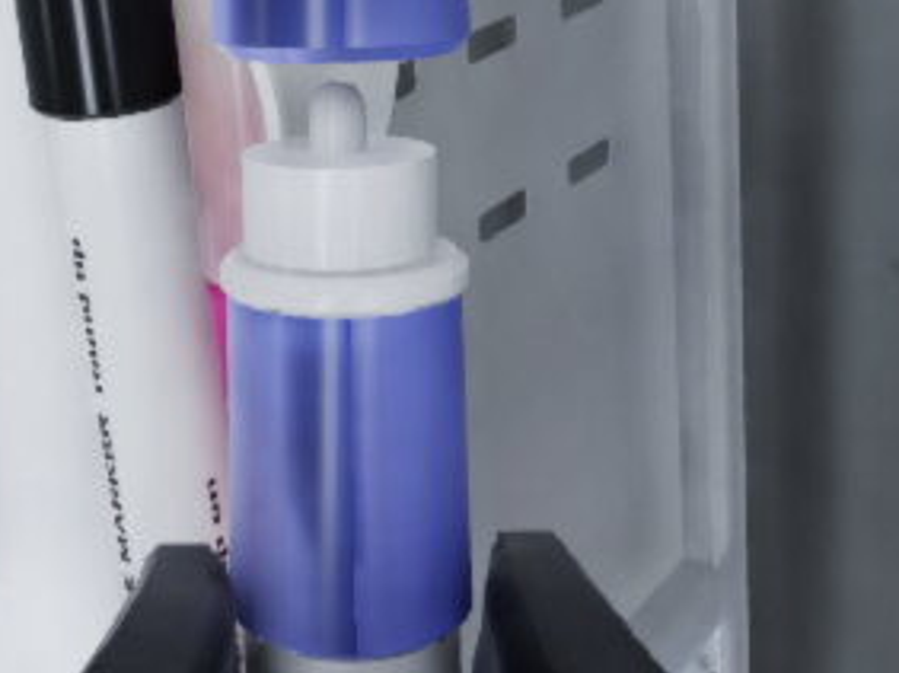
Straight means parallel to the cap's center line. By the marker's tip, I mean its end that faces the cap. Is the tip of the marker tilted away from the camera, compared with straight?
No
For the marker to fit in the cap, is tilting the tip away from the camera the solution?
Yes
